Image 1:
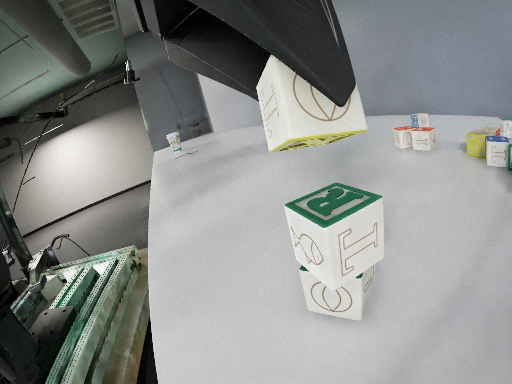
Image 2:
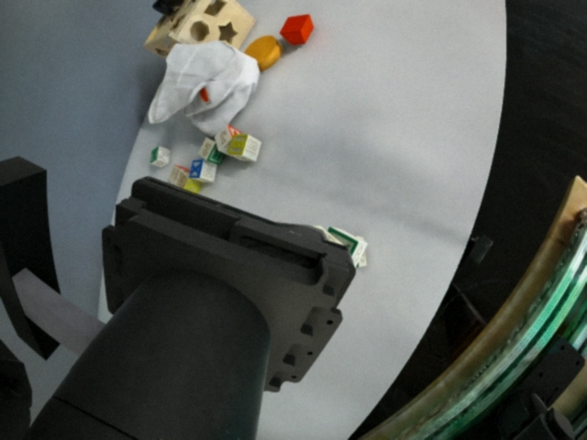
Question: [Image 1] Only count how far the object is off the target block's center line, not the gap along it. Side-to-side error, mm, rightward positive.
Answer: -2.1 mm
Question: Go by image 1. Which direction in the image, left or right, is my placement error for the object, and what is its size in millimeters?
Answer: Left, 2.1 mm
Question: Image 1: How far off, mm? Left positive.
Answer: 2.1 mm
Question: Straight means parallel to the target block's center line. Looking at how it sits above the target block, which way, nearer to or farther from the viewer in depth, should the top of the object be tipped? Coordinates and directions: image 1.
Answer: Toward the viewer
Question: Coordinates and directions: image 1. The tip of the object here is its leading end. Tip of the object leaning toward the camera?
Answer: Yes
